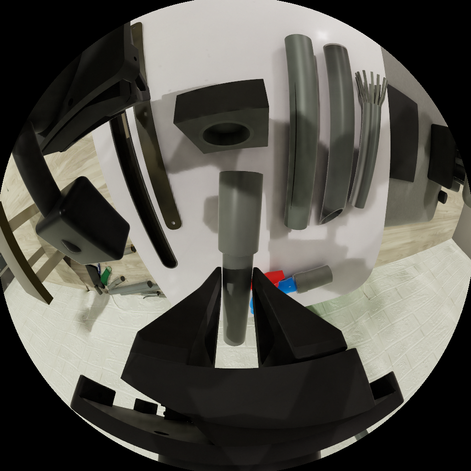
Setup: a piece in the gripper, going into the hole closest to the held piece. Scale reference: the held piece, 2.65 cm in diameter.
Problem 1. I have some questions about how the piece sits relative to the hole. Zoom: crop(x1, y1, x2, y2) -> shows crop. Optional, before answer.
crop(130, 90, 380, 340)
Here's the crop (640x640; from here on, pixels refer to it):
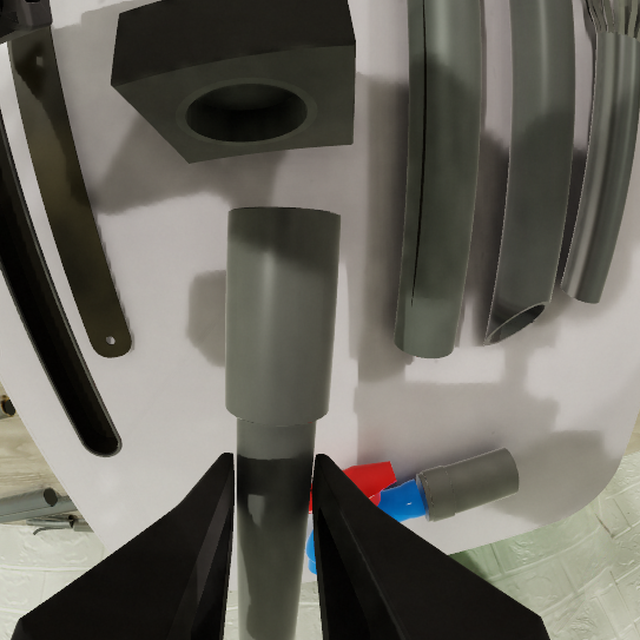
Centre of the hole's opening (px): (246, 116)
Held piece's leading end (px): (284, 212)
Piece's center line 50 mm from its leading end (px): (276, 412)
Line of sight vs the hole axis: 60 deg
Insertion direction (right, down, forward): [-0.06, -0.99, -0.08]
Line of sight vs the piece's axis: 85 deg
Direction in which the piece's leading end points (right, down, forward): [0.03, -0.96, -0.28]
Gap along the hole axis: 27.3 mm
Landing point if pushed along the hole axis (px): (277, 113)
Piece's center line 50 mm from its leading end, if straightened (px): (296, 424)
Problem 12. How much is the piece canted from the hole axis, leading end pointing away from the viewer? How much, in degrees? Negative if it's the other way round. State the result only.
-12
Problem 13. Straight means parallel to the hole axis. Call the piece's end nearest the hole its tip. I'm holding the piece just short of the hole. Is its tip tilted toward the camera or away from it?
Toward the camera.
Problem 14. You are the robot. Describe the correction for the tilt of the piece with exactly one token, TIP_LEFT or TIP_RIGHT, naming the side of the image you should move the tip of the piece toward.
TIP_LEFT
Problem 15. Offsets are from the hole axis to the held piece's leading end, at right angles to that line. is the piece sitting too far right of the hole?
yes
